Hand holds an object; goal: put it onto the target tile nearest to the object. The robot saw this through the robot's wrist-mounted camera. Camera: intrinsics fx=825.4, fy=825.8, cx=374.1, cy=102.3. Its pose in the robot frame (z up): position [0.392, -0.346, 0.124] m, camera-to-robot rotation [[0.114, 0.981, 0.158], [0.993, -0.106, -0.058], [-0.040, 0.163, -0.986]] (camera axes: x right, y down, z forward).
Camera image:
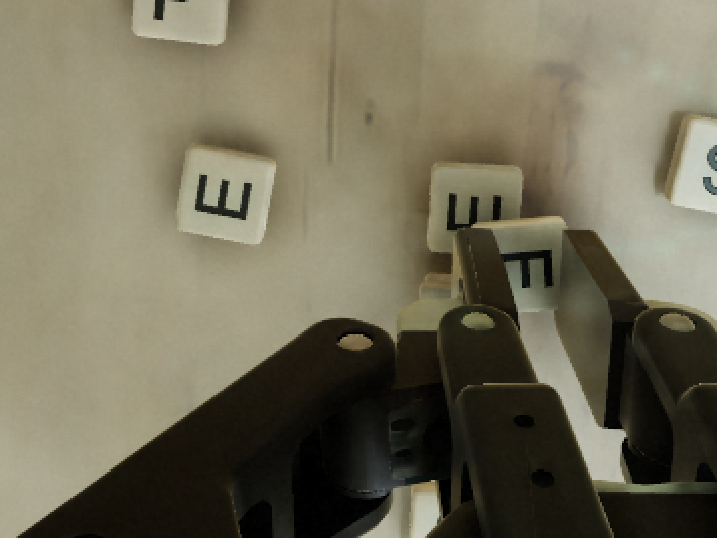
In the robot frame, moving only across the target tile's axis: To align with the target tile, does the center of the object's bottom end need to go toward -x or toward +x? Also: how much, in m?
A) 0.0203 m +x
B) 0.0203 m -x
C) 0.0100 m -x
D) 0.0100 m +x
C
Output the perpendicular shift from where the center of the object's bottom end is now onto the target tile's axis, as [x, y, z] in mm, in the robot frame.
[-10.0, -7.7, 0.0]
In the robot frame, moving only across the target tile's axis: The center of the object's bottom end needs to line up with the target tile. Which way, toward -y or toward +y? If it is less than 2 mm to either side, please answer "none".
-y
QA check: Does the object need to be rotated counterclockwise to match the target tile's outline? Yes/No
No
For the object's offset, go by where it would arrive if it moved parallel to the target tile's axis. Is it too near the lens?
No
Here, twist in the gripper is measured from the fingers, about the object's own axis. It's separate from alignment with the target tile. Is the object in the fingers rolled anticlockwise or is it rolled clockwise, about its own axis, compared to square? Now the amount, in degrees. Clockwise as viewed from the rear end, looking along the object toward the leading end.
Anticlockwise, 7°
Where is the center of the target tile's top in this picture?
(475, 212)
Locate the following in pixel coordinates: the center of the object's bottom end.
(518, 262)
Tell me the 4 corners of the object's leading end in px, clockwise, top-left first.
(469, 222), (562, 214), (567, 300), (476, 308)
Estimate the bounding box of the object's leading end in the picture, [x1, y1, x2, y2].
[469, 214, 567, 308]
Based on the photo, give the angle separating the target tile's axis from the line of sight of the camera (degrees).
18°
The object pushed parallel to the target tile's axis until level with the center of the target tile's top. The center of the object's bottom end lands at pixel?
(515, 254)
